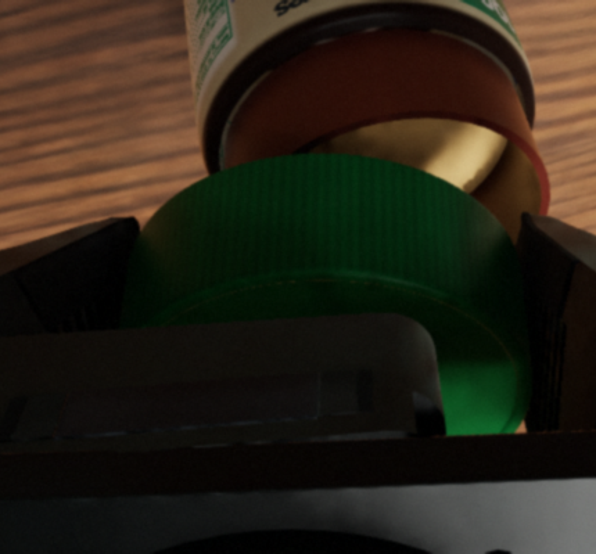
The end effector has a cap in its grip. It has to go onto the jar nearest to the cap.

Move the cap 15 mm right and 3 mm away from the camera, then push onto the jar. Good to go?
Not yet. Swing the cap's back end 9° right and 4° away from the camera, pivoting on its leading end. Then make that move, and guide it straight on.
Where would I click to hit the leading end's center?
(328, 294)
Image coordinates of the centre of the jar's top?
(397, 228)
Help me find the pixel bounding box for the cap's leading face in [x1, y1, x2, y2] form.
[127, 152, 521, 400]
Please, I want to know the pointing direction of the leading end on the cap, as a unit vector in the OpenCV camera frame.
[-0.06, -0.77, 0.64]
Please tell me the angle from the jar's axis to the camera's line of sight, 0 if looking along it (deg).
51°
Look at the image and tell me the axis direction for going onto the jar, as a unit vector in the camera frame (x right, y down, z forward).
[-0.22, -0.78, 0.58]
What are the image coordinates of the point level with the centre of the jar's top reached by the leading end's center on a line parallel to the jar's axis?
(316, 234)
